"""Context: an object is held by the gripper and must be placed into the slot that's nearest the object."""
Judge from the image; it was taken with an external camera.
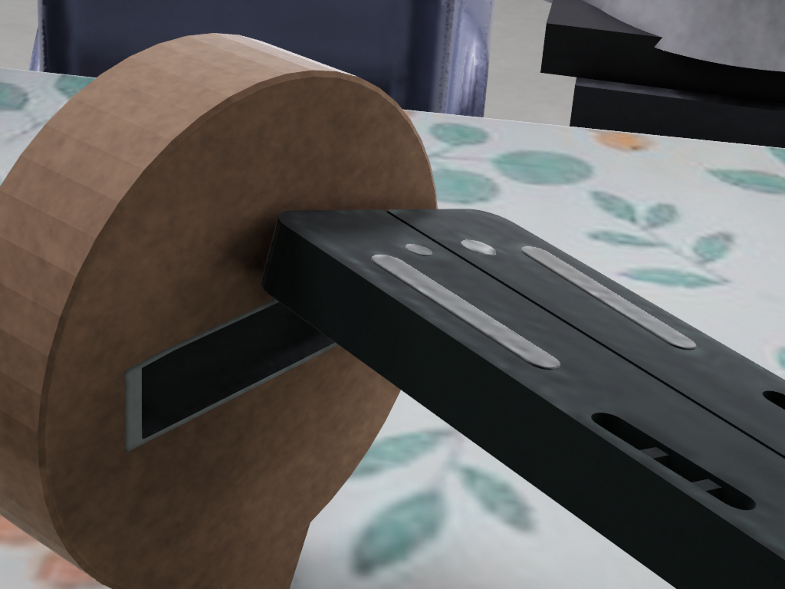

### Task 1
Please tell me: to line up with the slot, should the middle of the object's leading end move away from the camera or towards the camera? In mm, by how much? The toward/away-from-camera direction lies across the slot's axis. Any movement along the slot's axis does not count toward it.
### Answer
10.5 mm towards
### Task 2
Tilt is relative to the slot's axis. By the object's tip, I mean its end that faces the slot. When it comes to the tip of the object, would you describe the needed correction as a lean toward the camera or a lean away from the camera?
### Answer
Toward
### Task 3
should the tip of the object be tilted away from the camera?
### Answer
no
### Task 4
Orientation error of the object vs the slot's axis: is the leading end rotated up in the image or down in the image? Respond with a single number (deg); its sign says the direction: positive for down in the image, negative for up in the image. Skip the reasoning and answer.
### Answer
-7.1
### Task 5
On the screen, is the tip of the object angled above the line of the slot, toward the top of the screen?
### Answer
Yes
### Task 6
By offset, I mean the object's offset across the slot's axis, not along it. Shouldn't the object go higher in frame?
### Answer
No
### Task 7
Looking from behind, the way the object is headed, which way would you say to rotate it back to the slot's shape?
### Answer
Counterclockwise.
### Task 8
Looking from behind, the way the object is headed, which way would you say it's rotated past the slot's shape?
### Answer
Clockwise.
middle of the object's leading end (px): x=374, y=241
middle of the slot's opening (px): x=264, y=344
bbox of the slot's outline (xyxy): [141, 258, 372, 440]
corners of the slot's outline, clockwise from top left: x=141, y=365, x=372, y=258, x=367, y=326, x=141, y=440
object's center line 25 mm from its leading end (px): x=459, y=296
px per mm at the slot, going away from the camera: 3.1
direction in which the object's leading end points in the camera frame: [-0.64, -0.43, 0.63]
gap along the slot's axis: 5.7 mm
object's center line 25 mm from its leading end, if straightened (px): x=475, y=285
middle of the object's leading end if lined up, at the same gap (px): x=285, y=355
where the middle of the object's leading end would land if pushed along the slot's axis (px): x=352, y=231
